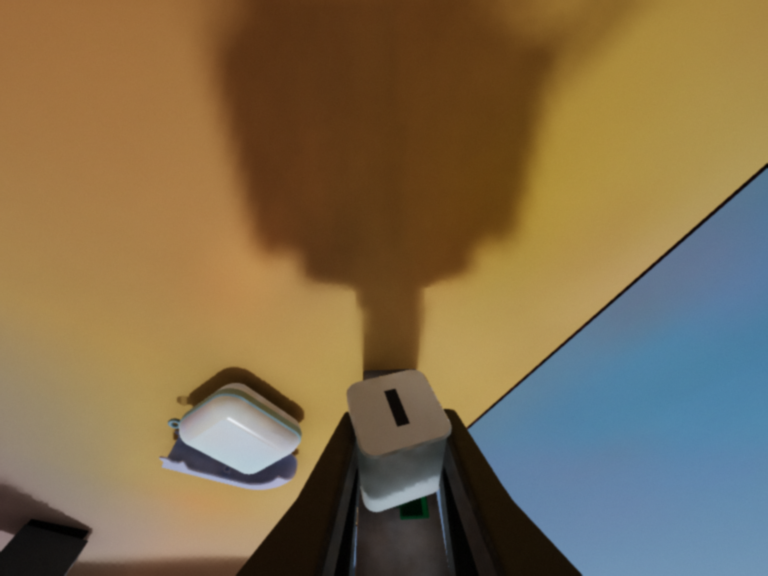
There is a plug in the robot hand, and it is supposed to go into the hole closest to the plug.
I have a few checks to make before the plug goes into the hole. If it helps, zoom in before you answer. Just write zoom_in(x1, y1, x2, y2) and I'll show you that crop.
zoom_in(300, 376, 500, 576)
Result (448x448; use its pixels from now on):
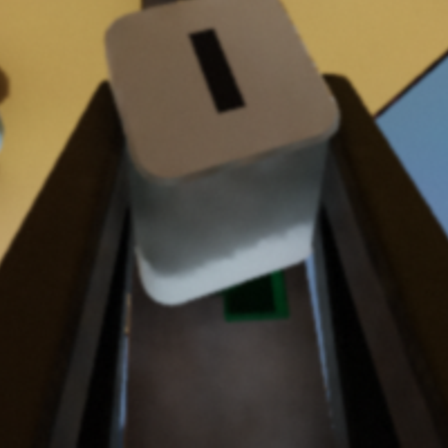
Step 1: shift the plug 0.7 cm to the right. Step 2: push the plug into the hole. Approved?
No. Turn the plug 14° clockwise, as seen from its tail end. Then make that move, and guide it straight in.
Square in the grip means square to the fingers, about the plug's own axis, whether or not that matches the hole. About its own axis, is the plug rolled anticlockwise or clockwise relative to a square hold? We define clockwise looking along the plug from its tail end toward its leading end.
Anticlockwise
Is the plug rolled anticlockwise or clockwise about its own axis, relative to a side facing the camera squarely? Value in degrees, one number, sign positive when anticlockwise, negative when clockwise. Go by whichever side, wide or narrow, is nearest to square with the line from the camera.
20
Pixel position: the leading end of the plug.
(209, 249)
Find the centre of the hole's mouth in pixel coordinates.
(250, 254)
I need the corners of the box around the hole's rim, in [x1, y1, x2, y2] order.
[219, 201, 286, 314]
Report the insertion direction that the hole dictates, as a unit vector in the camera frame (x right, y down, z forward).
[0.00, 0.87, 0.50]
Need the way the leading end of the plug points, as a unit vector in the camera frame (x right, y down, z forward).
[0.00, 0.86, 0.51]
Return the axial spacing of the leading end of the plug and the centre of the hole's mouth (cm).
0.1 cm
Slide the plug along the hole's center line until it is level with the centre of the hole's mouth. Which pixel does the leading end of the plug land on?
(209, 252)
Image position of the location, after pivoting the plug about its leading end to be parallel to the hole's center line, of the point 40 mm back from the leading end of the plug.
(213, 85)
